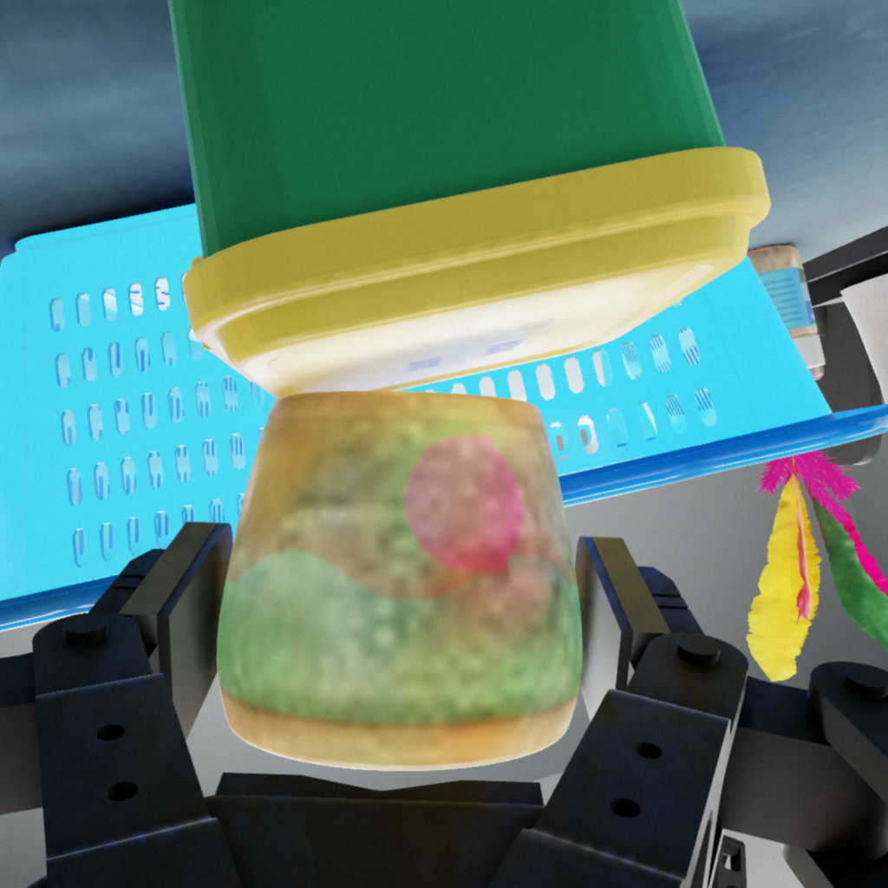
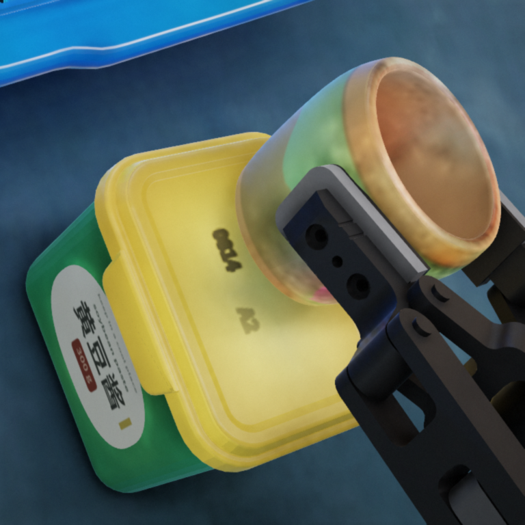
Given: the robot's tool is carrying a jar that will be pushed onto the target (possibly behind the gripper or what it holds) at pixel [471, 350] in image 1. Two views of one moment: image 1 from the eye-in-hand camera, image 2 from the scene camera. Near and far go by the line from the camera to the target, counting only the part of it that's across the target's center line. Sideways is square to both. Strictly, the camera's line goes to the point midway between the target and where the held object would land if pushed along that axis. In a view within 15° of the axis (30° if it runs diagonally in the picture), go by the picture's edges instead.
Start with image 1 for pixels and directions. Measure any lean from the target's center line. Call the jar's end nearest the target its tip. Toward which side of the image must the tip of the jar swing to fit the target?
Left
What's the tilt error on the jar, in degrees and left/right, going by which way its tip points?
14° right
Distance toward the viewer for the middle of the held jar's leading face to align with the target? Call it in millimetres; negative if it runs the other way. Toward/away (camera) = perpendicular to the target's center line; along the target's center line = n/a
10.1
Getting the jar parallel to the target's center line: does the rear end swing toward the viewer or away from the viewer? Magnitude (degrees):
Away, 1°
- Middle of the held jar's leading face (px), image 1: (407, 402)
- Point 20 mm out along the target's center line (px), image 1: (499, 474)
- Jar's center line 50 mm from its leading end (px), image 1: (400, 702)
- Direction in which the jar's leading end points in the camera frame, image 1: [0.02, -1.00, 0.04]
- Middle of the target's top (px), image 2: (263, 283)
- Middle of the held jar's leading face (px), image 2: (288, 233)
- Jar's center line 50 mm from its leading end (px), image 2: (429, 156)
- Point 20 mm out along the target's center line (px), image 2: (306, 258)
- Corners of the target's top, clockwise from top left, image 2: (112, 164), (293, 129), (403, 394), (229, 461)
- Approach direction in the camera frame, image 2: [-0.57, 0.34, 0.75]
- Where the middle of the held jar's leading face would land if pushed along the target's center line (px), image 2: (277, 239)
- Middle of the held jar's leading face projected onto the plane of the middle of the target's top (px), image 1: (401, 373)
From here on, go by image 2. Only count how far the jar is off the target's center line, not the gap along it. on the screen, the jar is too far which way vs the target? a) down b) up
b
